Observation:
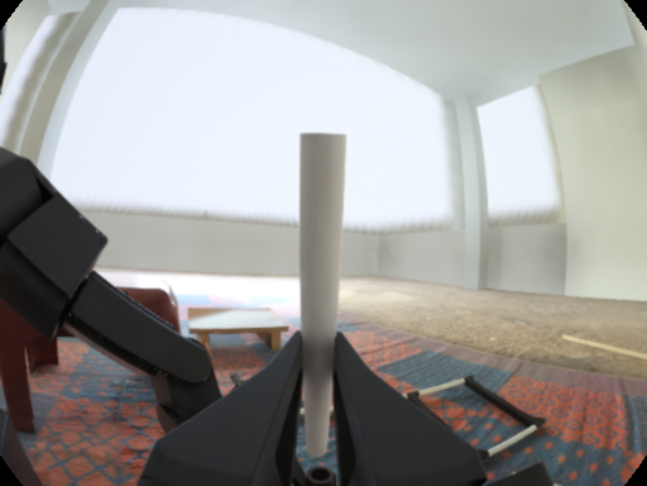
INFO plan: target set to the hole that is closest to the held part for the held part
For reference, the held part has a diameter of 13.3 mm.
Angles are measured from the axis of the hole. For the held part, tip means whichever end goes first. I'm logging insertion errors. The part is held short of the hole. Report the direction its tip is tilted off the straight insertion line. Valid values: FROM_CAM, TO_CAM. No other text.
FROM_CAM
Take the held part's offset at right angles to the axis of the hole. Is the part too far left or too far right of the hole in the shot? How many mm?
Left, 3.4 mm
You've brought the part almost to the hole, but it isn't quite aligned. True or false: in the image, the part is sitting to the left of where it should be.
True
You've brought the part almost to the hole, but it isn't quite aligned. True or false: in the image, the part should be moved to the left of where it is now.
False
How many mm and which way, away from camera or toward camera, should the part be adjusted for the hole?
3.5 mm away from the camera.
